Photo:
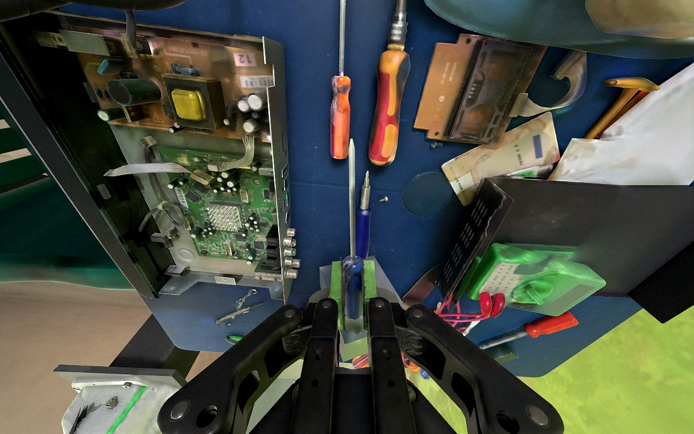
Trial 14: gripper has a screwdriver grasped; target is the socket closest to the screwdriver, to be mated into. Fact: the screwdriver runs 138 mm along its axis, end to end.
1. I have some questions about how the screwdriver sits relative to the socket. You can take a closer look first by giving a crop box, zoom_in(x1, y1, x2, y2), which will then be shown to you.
zoom_in(320, 250, 430, 360)
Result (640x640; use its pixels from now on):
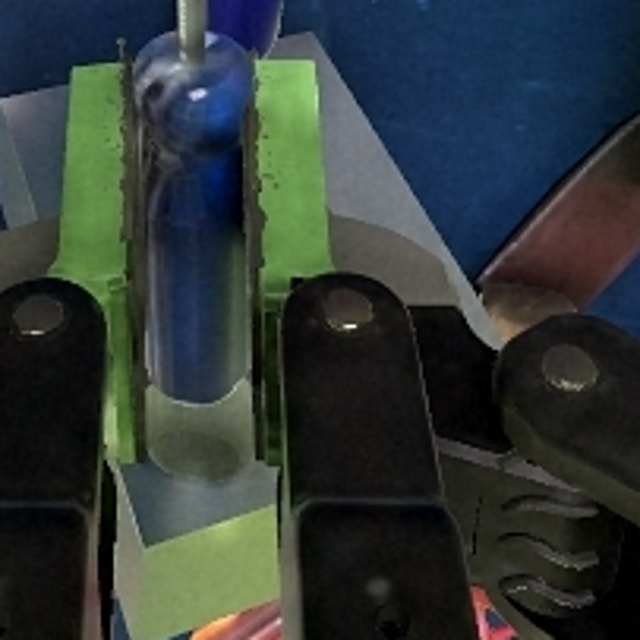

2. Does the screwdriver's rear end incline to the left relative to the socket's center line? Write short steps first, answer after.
Leading end at [196, 365]
50 mm back along its center line: [193, 116]
If it were straight, that would be at [225, 122]
The difference has a component of 33.1 px to the left
At about 8.42 px/mm, that's 33.1 / 8.42 = 3.9 mm
Its rear end leans asin(3.9 / 50) = 4° that way, so its leading end points to the right
Answer: Yes

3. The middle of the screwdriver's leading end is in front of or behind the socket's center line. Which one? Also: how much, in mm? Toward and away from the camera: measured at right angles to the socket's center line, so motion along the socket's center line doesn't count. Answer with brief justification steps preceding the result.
Leading end at [196, 365], socket at [200, 418]
Gap along the axis ≈ 18.3 mm
Pushed straight in, it lands at [187, 436]
Its miss has a component of 19.6 px toward the viewer
Scale that way ≈ 6.41 px/mm
Offset = 19.6 / 6.41 = 3.1 mm
Answer: In front, 3.1 mm

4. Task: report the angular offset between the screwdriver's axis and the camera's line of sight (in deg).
33 degrees

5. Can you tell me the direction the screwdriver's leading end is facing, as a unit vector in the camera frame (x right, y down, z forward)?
[0.02, 0.84, 0.55]

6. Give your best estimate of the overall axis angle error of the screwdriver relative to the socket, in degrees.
5 degrees
